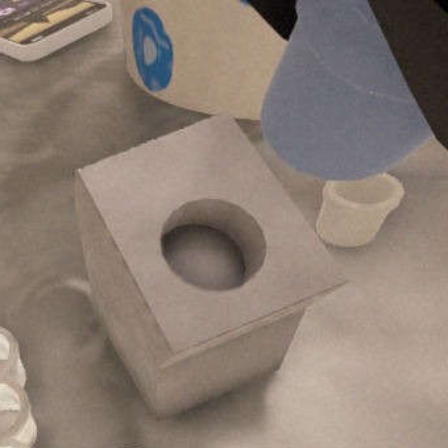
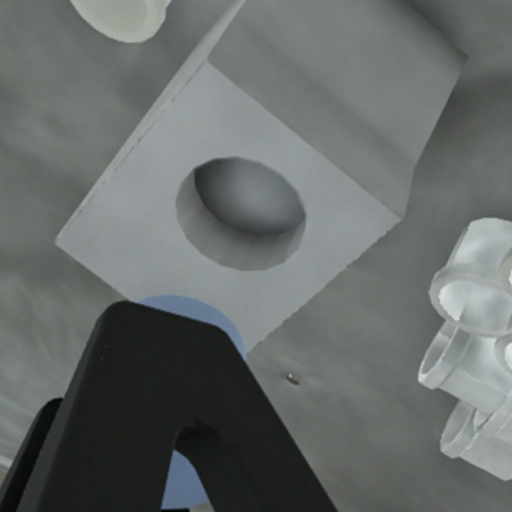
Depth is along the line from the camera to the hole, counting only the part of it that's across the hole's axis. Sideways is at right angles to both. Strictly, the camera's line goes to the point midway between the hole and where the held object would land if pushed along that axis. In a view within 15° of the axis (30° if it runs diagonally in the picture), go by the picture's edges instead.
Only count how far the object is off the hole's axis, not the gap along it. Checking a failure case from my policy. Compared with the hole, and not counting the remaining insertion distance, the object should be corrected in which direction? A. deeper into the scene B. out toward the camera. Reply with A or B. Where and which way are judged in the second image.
A

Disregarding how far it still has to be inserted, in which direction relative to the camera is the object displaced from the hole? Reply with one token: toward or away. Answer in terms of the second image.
toward

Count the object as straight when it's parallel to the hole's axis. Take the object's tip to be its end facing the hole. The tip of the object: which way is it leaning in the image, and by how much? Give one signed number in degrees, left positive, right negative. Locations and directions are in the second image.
6°

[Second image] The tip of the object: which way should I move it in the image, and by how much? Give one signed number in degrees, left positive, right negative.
-6°

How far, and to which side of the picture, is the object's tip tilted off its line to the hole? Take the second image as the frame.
6° to the left
